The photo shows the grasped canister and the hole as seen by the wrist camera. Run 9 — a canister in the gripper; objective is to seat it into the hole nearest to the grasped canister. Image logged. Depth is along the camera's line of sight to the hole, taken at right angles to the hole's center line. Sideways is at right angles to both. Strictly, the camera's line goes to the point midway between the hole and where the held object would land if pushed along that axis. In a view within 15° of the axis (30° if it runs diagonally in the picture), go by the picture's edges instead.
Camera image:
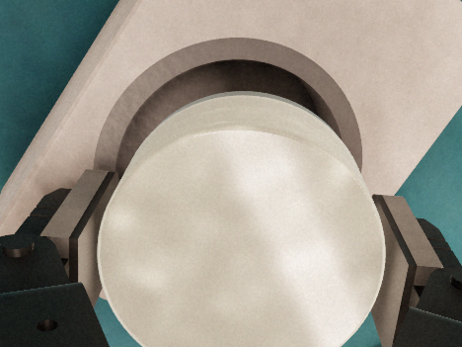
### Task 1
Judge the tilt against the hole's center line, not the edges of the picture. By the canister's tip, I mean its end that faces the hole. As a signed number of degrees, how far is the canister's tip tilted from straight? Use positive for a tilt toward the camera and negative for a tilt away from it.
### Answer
-7.0°

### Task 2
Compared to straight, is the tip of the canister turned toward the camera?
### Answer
No

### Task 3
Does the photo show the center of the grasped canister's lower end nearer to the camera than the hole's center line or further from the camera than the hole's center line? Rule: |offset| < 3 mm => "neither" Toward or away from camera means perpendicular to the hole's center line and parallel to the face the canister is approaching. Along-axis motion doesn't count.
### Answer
Further

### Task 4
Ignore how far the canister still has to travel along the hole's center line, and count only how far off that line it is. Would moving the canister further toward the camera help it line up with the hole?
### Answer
Yes

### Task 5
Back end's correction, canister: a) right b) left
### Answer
a
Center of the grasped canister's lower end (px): [244, 205]
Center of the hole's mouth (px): [234, 175]
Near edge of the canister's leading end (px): [191, 102]
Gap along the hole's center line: 8 mm
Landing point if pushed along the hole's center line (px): [237, 193]
